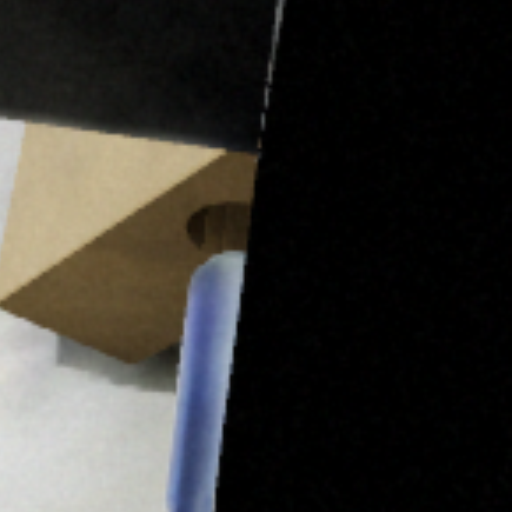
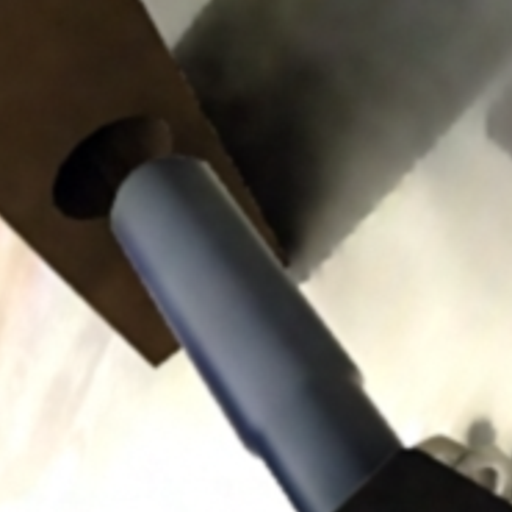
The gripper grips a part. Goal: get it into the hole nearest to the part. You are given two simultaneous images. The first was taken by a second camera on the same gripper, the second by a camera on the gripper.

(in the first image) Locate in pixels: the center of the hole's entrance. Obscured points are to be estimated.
(245, 235)
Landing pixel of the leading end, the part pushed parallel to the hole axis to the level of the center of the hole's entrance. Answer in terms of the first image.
(243, 252)
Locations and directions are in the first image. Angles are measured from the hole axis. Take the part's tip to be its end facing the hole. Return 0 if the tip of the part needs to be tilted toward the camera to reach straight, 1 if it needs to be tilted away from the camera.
0
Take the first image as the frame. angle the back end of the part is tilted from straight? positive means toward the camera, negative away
+7°
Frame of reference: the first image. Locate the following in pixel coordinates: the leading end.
(241, 274)
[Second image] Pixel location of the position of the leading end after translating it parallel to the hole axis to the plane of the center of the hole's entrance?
(141, 170)
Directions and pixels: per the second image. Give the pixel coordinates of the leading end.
(154, 188)
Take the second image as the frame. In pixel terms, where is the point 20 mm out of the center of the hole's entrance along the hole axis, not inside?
(204, 293)
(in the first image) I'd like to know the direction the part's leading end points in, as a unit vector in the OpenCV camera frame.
[0.08, -0.89, 0.45]
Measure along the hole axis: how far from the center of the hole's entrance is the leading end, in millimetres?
3.2 mm
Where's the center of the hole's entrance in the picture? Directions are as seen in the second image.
(113, 169)
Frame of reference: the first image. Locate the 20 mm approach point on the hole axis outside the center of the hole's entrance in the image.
(228, 378)
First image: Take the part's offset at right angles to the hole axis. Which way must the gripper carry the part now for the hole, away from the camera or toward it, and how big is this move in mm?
Toward the camera, 4.2 mm.
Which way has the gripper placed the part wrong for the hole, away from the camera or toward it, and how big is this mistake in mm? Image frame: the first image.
Away from the camera, 4.2 mm.
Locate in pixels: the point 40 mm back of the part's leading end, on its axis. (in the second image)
(335, 456)
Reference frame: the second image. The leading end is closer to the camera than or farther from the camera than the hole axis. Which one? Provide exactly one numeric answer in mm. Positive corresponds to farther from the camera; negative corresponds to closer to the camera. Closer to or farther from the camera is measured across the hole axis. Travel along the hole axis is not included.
3.5
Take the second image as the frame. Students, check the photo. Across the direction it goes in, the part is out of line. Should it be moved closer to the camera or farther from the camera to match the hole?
Closer
